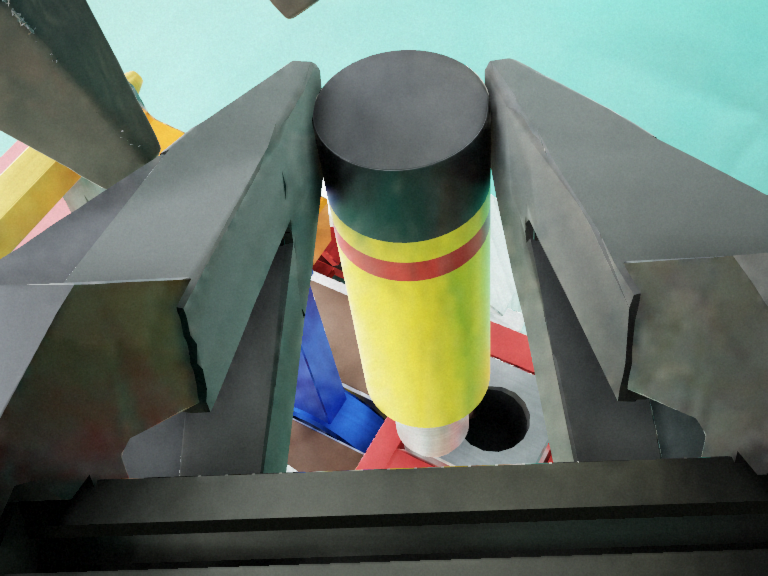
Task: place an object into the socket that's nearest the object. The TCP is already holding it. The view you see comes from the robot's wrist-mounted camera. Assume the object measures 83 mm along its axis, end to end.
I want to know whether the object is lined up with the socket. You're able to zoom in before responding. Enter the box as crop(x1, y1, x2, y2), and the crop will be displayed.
crop(270, 220, 610, 560)
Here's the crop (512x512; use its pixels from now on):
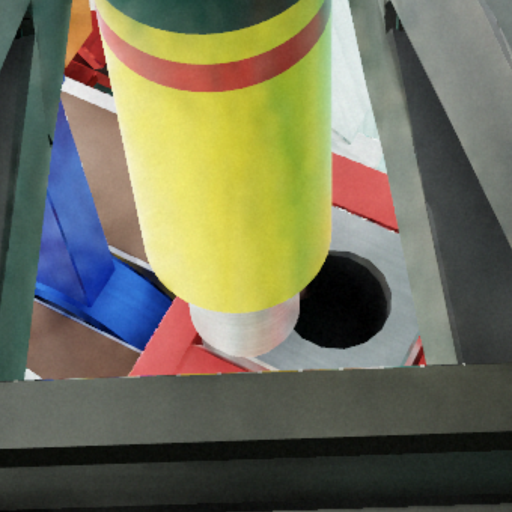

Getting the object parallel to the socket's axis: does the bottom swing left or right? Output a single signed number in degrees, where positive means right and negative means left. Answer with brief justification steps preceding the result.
Bottom at (245, 316)
50 mm back along its center line: (221, 78)
If it were straight, that would be at (212, 98)
The difference has a component of 10.8 px right
At about 10.0 px/mm, that's 10.8 / 10.0 = 1.1 mm
Its top leans asin(1.1 / 50) = 1° that way, so its bottom points left
Final answer: 1

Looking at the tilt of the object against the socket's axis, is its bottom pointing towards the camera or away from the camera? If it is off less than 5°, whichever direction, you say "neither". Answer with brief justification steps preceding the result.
If it were straight, the object would be seen about 26° from end-on
It's seen about 28° from end-on
Its top leans 28 - 26 = 2° away from the camera, so its bottom points towards the camera
Final answer: neither

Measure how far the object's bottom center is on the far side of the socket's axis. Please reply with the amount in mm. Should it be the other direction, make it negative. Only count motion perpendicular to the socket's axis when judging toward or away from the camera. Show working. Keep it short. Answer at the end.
Bottom at (245, 316), socket at (336, 298)
Gap along the axis ≈ 6.8 mm
Pushed straight in, it lands at (249, 338)
Its miss has a component of 33.7 px towards the camera
Scale that way ≈ 6.82 px/mm
Offset = 33.7 / 6.82 = 4.9 mm
Final answer: -4.9
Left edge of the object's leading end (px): (196, 320)
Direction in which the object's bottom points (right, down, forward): [0.09, 0.60, 0.79]
